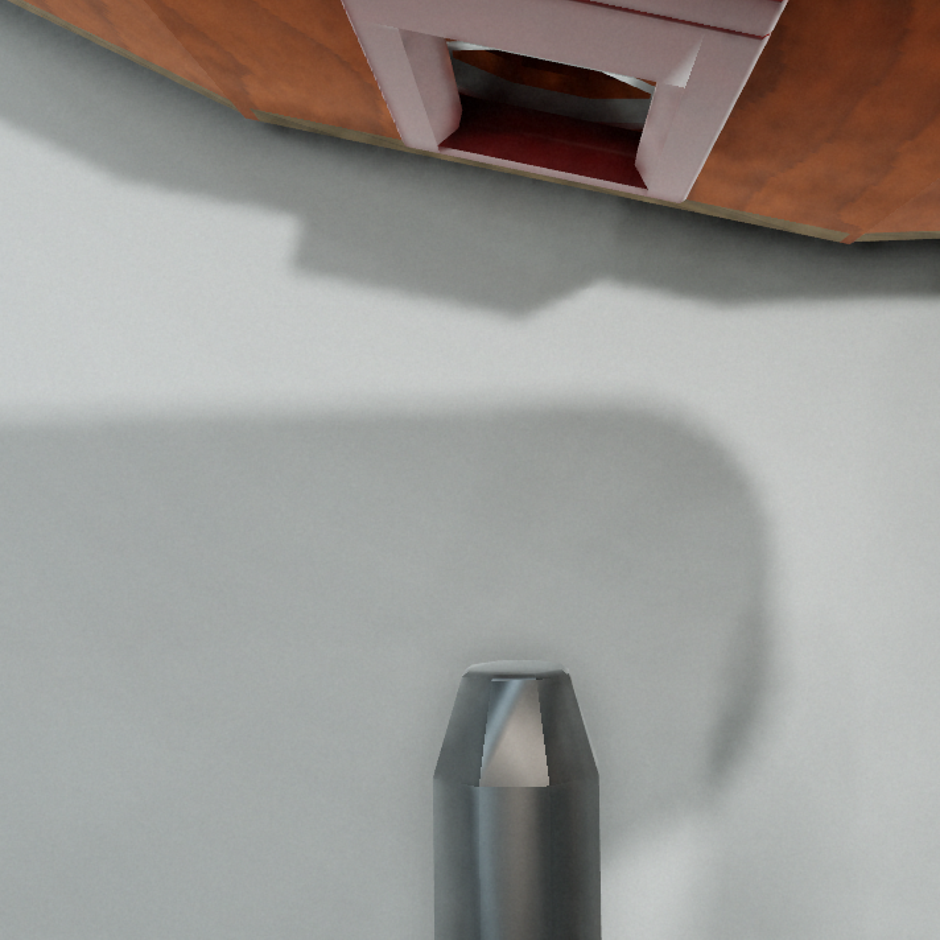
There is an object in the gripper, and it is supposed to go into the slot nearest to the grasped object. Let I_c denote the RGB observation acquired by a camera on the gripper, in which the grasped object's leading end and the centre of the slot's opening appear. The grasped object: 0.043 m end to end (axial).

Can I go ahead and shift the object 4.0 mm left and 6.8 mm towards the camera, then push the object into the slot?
Not yet. Swing the object's rear end 12 degrees left, pivoting on its leading end. Then make that move, and guide it straight in.
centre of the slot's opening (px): x=540, y=118
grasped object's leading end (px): x=515, y=666
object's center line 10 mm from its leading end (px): x=518, y=873
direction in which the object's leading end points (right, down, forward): [-0.02, -1.00, 0.06]
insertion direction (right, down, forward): [0.20, -0.98, 0.09]
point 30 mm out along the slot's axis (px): x=409, y=760
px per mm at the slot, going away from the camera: 4.0
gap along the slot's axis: 25.7 mm
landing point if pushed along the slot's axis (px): x=617, y=159
